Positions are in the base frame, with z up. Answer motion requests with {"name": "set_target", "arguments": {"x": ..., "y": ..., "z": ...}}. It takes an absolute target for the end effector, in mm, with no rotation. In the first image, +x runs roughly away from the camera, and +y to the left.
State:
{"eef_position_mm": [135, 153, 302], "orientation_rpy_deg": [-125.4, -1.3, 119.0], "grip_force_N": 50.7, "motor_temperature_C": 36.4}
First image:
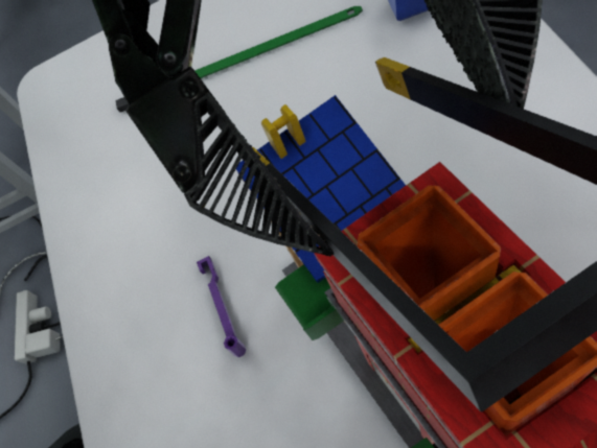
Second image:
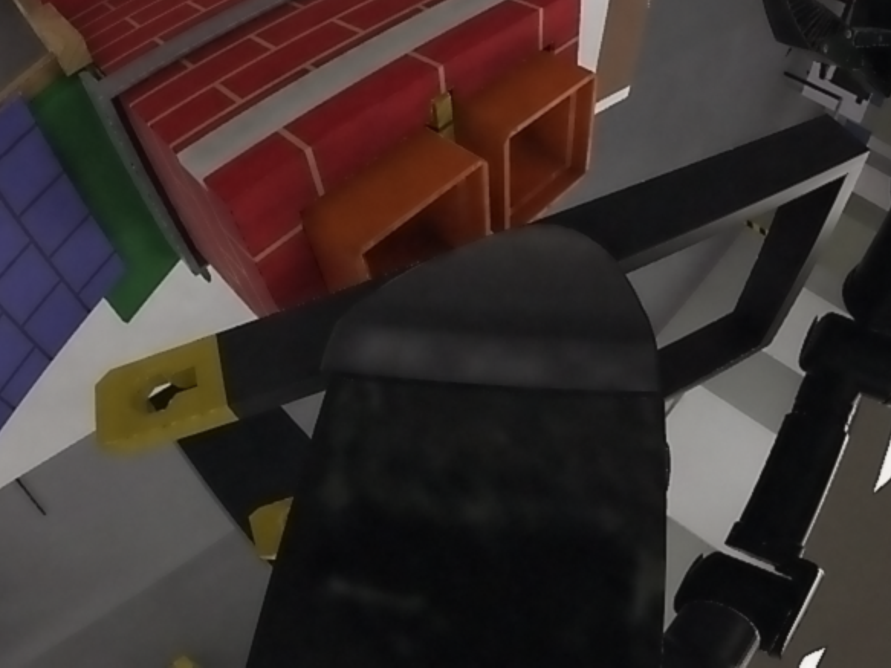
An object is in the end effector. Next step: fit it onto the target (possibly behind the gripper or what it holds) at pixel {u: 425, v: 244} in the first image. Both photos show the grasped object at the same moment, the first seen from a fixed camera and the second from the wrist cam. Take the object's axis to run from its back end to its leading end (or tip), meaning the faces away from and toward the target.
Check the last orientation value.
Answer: [-125.4, -1.3, 119.0]
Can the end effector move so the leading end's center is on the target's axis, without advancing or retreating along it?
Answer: {"name": "set_target", "arguments": {"x": 130, "y": 153, "z": 302}}
